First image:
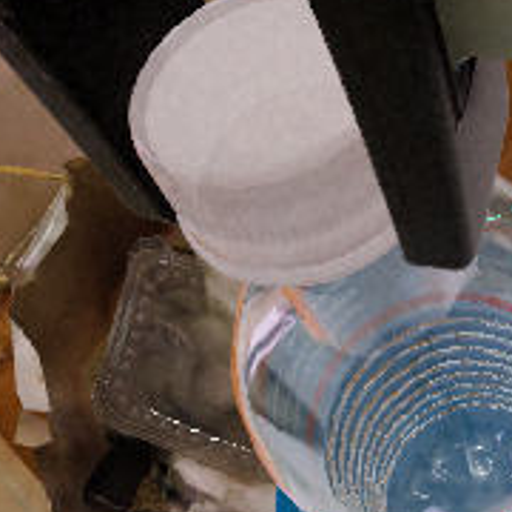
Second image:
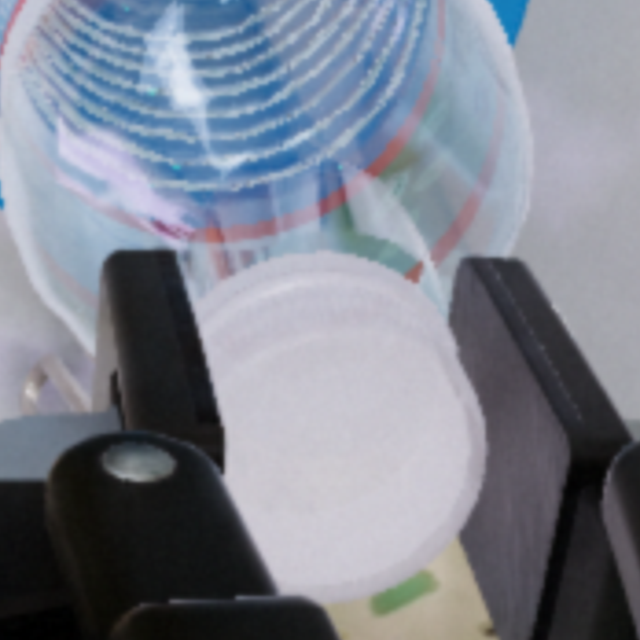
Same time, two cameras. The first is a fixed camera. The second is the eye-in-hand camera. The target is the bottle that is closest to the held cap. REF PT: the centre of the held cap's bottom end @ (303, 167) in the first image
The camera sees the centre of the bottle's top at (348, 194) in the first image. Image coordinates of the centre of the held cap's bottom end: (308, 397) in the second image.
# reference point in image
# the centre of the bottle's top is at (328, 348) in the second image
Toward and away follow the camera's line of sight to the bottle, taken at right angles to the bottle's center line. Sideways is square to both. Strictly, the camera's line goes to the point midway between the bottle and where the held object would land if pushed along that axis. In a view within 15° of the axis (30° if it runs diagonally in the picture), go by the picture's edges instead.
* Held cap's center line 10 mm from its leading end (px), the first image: (274, 103)
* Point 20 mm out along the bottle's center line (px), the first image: (293, 77)
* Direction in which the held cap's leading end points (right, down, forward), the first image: [0.46, 0.50, 0.74]
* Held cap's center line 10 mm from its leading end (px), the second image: (325, 447)
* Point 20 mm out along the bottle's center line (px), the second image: (364, 458)
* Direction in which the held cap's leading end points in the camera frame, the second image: [0.04, -0.30, 0.95]
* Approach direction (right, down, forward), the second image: [0.04, -0.36, 0.93]
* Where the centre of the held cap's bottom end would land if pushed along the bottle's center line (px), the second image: (297, 361)
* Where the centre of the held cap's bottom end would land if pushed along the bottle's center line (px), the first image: (321, 202)
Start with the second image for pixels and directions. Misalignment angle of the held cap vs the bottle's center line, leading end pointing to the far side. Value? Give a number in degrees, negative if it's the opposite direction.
+3.6
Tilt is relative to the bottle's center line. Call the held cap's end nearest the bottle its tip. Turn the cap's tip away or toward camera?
toward
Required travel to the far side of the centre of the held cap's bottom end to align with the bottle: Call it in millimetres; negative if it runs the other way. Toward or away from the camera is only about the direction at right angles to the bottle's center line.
-0.3
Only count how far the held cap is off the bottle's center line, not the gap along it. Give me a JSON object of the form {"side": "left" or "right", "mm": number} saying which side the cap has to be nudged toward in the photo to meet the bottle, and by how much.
{"side": "right", "mm": 3.1}
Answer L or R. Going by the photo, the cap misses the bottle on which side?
L
